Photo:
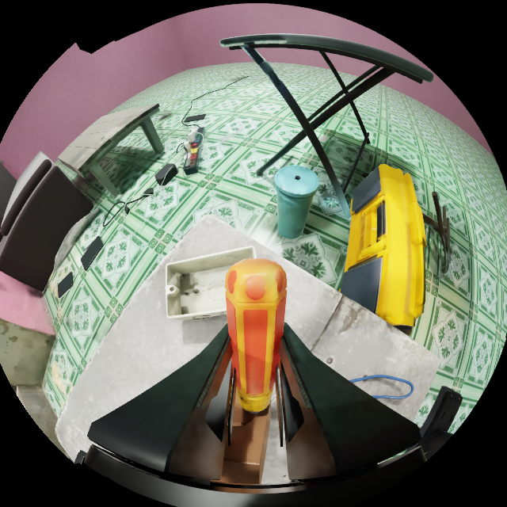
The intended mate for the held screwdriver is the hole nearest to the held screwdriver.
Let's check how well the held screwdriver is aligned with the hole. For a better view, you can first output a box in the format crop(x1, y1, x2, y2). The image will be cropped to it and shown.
crop(140, 260, 330, 450)
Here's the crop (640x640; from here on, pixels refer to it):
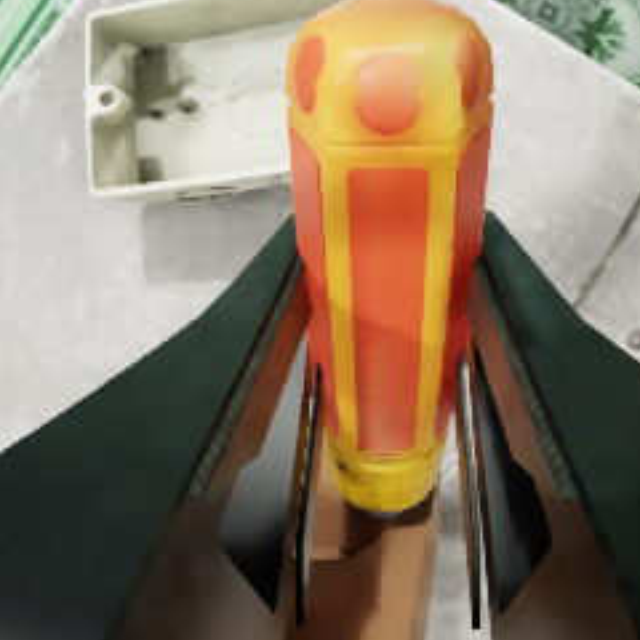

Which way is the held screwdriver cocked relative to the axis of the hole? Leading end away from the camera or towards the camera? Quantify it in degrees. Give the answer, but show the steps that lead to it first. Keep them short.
If it were straight, the held screwdriver would be seen about 50° from end-on
It's seen about 27° from end-on
Its back end leans 50 - 27 = 23° towards the camera, so its leading end points away from the camera
So: 23 degrees away

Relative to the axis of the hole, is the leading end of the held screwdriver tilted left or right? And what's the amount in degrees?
1 degree right

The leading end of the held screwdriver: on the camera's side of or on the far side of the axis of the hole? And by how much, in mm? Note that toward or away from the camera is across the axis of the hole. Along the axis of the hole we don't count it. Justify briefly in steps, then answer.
Leading end at (385, 499), hole at (321, 517)
Gap along the axis ≈ 2.8 mm
Pushed straight in, it lands at (385, 508)
Its miss has a component of 7.9 px away from the camera
Scale that way ≈ 2.87 px/mm
Offset = 7.9 / 2.87 = 2.8 mm
So: 2.8 mm to the far side

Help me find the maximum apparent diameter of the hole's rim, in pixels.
132

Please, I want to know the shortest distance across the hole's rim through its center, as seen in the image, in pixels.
78

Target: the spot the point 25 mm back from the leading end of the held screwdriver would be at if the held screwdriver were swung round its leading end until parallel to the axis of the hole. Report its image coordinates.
(384, 405)

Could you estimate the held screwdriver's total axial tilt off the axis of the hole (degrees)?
24
